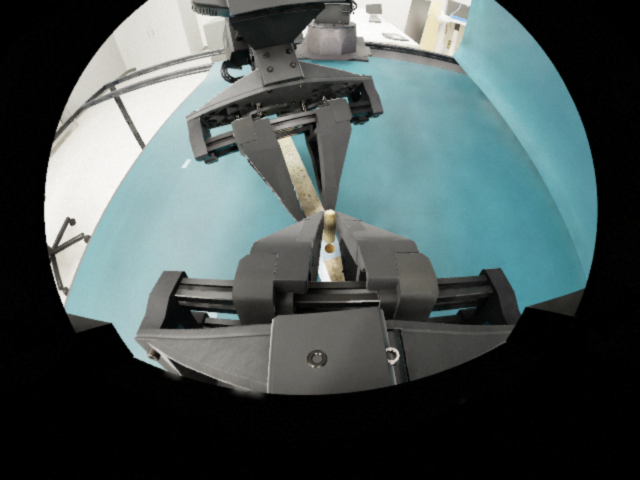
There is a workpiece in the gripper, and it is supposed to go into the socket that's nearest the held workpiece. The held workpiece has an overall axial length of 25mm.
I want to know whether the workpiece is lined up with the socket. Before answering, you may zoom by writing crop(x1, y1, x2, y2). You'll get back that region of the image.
crop(270, 190, 370, 290)
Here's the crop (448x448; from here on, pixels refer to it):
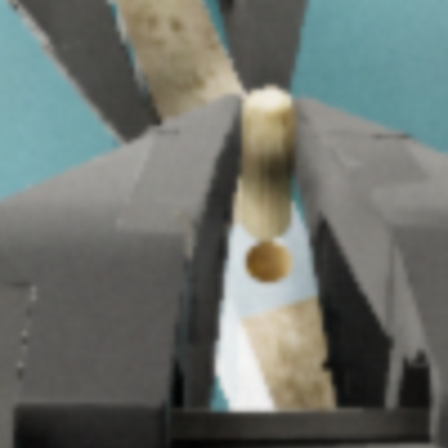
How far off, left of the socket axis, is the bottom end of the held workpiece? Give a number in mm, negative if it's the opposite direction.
1
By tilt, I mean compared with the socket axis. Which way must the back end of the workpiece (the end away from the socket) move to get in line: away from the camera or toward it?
Toward it
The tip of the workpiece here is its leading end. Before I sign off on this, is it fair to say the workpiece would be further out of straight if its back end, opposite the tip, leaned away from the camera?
Yes
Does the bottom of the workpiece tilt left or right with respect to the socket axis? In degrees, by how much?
0°
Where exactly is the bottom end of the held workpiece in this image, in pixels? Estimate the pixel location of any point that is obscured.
[266, 228]
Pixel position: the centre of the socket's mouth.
[268, 262]
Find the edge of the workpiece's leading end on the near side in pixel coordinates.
[265, 245]
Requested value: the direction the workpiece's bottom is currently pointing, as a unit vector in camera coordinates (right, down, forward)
[0.00, 0.76, 0.65]
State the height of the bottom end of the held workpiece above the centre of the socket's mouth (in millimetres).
10 mm
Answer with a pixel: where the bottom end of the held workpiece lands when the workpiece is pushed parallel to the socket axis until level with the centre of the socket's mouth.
[265, 258]
